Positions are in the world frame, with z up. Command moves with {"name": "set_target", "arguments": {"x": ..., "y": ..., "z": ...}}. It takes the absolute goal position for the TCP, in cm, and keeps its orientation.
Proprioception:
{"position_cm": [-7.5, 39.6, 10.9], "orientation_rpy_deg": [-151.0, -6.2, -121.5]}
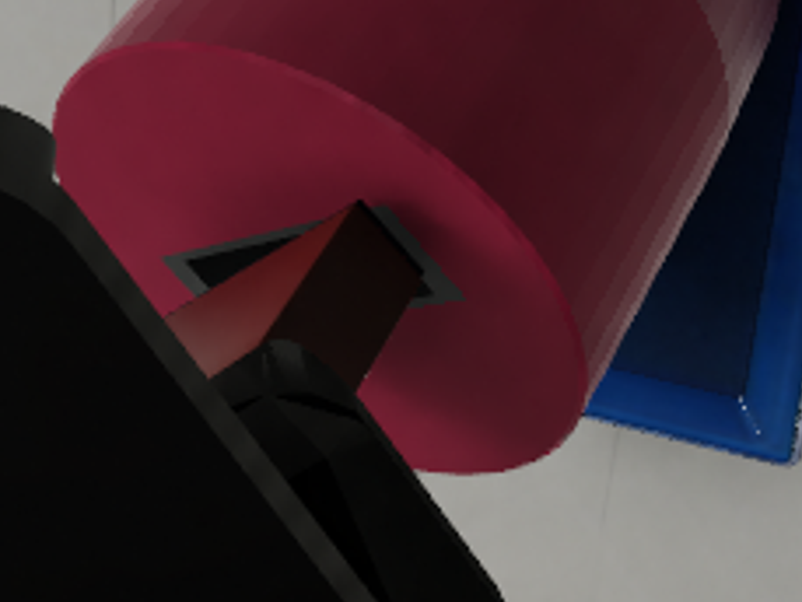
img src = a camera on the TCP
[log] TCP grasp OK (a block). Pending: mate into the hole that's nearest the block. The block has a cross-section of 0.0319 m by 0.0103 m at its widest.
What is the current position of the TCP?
[-7.5, 39.6, 10.9]
